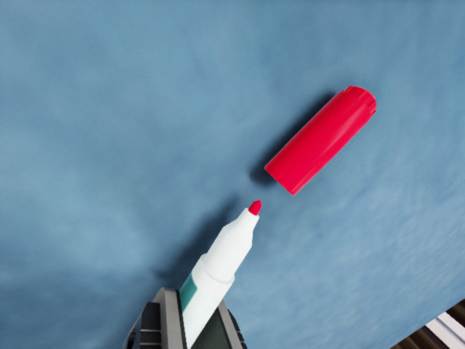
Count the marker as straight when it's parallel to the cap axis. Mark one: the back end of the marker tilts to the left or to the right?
right
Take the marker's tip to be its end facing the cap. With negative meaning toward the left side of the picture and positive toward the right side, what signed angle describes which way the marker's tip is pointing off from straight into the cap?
-12.1°
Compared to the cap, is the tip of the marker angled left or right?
Left.
